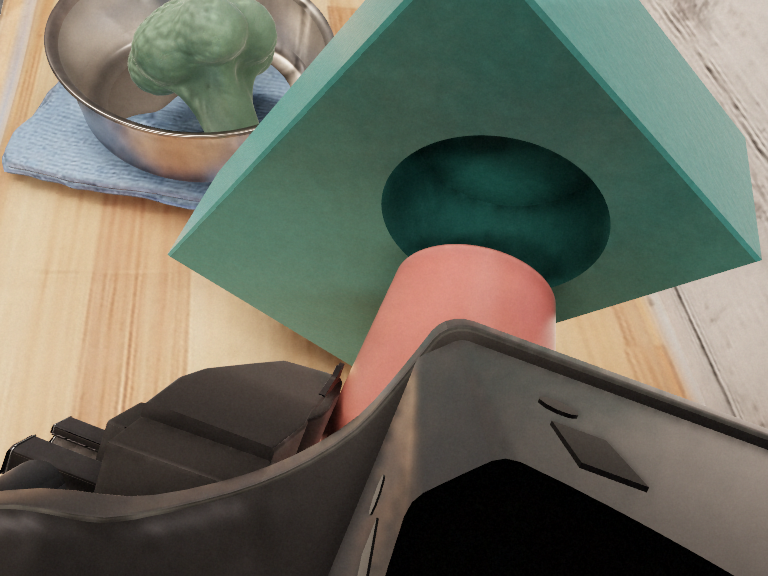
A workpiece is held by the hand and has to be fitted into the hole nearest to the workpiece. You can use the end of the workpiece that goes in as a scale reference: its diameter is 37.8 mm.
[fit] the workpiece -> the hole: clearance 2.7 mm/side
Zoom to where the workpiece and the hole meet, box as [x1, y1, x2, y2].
[360, 140, 750, 530]
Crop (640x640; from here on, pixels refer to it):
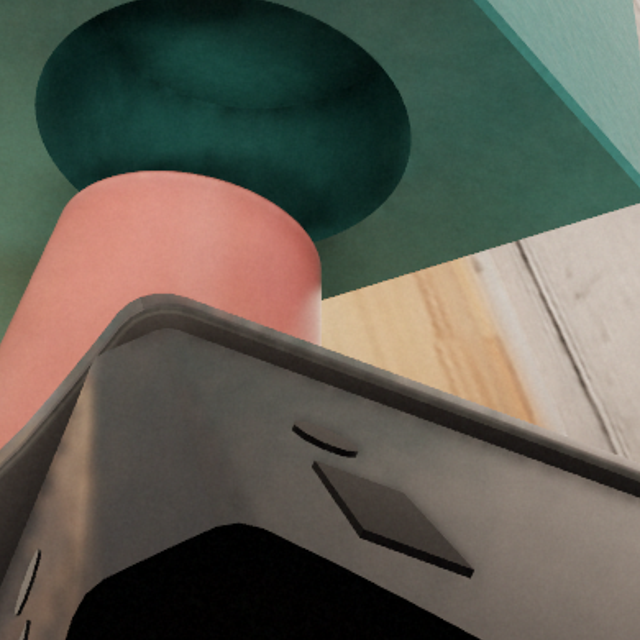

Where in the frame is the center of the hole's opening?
x=212, y=141

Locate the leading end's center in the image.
x=185, y=254

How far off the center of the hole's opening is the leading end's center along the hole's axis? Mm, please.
7.4 mm

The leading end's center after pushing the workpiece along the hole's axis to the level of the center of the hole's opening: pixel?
x=195, y=208

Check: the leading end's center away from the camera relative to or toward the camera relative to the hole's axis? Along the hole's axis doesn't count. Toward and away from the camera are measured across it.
away

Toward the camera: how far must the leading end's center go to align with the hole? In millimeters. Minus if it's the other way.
13.3

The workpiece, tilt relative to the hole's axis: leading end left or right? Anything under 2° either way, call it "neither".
neither

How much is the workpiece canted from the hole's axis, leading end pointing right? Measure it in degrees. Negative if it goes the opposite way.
0.4
